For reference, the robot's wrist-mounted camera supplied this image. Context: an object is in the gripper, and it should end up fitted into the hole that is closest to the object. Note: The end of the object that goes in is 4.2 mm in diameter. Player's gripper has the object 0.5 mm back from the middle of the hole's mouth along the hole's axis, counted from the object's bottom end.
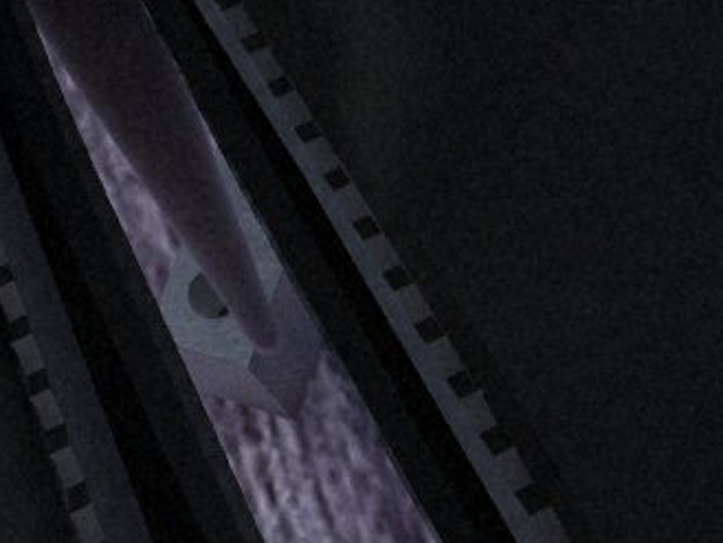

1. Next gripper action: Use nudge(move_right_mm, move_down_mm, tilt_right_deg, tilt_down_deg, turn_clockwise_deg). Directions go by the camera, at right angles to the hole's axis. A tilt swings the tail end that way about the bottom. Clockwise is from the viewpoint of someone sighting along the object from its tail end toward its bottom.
nudge(-7.7, -7.3, -7, -6, 0)
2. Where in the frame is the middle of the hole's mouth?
[213, 293]
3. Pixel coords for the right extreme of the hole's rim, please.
[239, 291]
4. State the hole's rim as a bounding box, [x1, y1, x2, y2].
[187, 267, 239, 318]
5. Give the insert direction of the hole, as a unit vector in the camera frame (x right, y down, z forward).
[0.17, 0.31, 0.94]
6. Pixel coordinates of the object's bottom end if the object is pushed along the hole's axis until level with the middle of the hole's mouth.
[269, 344]
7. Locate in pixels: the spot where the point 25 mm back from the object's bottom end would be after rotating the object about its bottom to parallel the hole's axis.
[227, 291]
